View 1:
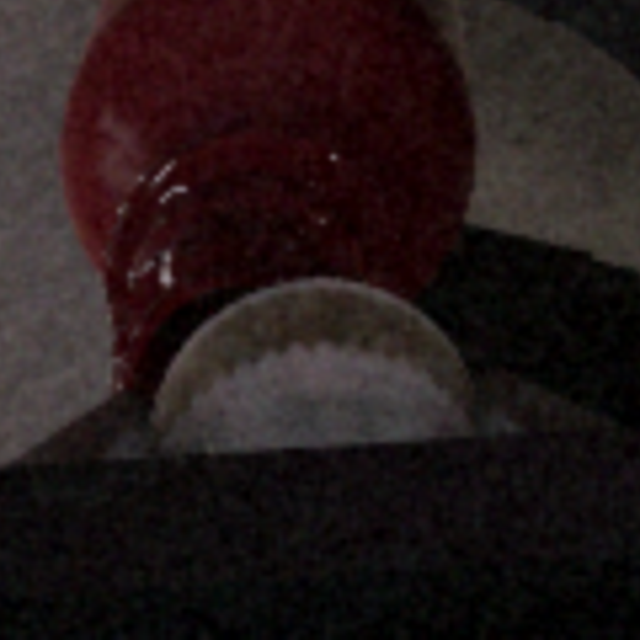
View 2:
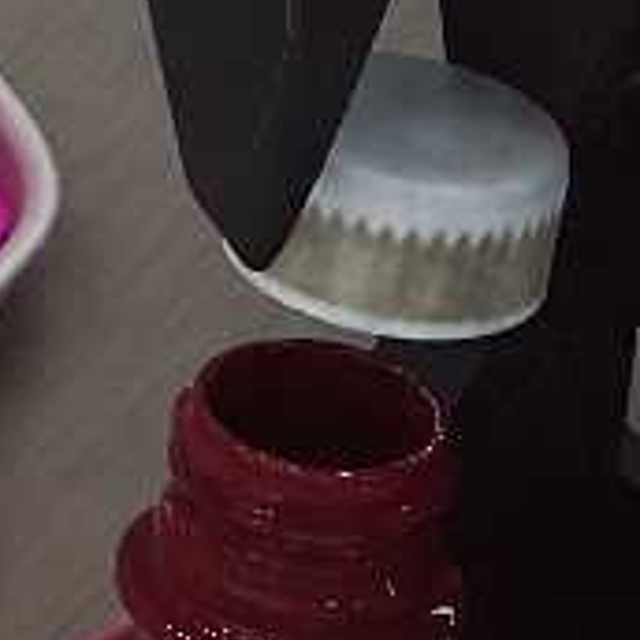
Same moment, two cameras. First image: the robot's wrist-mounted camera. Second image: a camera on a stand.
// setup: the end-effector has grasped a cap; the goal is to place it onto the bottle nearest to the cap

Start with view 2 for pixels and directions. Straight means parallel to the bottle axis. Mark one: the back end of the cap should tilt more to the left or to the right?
left
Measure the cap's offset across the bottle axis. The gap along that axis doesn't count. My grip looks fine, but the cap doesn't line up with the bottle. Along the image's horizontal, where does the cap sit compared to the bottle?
To the right of it.
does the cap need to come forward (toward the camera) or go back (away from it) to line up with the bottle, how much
forward, 7 mm
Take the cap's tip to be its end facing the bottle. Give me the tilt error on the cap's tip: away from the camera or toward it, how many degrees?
Toward the camera, 3°
